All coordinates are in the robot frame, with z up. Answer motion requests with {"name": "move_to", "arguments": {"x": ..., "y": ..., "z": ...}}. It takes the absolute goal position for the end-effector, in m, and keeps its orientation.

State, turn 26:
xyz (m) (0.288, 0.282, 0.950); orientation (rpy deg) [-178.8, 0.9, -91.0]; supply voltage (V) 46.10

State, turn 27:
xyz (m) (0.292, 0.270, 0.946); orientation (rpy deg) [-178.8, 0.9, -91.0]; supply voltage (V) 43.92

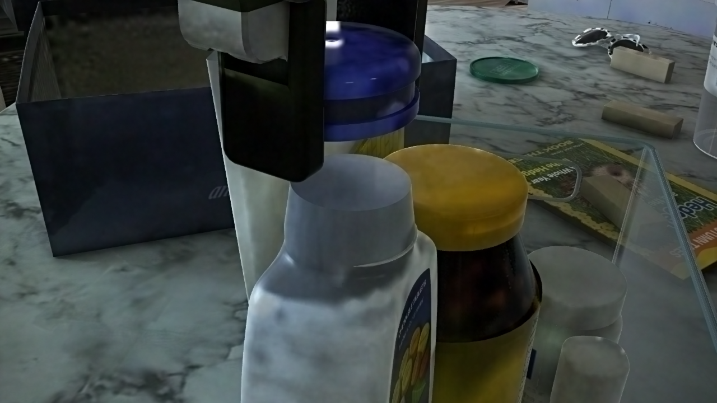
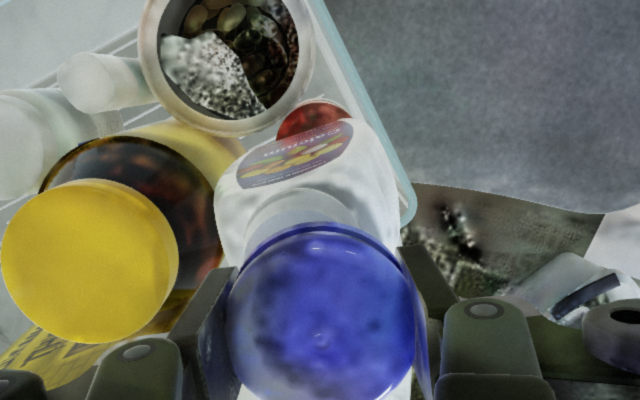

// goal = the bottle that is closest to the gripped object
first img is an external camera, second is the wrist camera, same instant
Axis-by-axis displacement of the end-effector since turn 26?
(0.004, -0.012, -0.004)
